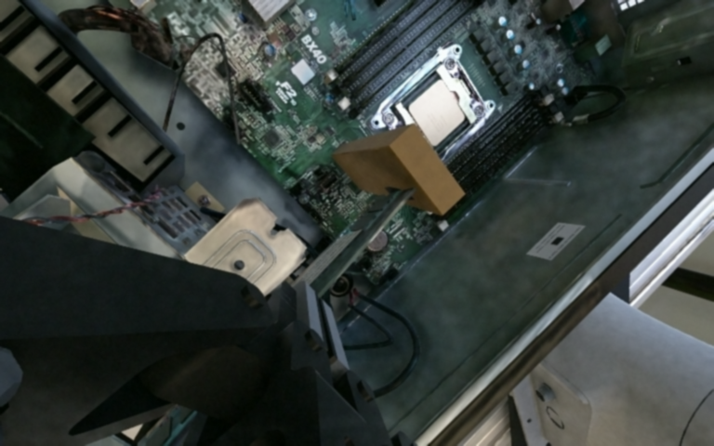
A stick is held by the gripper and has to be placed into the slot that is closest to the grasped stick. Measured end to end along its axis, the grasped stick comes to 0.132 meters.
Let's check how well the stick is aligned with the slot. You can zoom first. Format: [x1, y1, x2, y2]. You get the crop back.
[270, 110, 500, 340]
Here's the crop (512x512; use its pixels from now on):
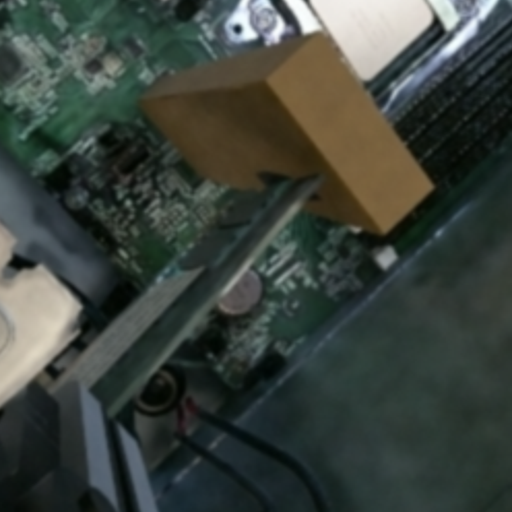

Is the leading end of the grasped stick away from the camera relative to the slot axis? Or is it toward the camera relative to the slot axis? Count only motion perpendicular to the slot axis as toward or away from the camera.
Toward

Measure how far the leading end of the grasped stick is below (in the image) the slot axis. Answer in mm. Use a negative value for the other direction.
-1.3

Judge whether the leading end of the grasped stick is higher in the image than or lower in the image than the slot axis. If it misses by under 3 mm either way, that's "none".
none

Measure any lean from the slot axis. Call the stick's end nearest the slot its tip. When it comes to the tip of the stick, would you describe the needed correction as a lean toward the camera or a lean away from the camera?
Toward

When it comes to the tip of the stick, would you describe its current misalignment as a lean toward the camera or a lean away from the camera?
Away

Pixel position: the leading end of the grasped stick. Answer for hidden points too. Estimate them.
(276, 185)

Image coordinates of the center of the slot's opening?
(285, 185)

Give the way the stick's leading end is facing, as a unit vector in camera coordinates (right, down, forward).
[0.63, -0.67, 0.39]

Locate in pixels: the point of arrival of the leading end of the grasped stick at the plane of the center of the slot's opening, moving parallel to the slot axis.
(299, 164)

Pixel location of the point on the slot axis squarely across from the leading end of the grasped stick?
(266, 203)
